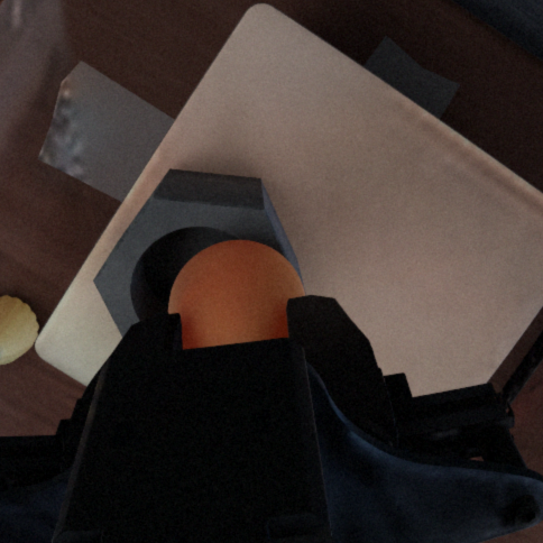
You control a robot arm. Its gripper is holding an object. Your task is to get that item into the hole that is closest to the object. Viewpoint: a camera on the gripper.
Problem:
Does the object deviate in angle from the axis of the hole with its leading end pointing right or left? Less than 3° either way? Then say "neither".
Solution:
neither

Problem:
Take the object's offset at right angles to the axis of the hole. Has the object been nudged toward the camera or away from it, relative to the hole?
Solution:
Away from it

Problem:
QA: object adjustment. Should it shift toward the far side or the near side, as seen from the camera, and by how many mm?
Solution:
Near side, 1.3 mm
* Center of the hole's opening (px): [199, 294]
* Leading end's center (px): [239, 304]
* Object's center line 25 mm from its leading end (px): [238, 340]
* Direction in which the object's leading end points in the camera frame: [-0.01, -0.09, 1.00]
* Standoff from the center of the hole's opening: 1.5 mm
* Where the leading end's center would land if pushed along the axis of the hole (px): [239, 302]
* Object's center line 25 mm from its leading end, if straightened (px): [238, 341]
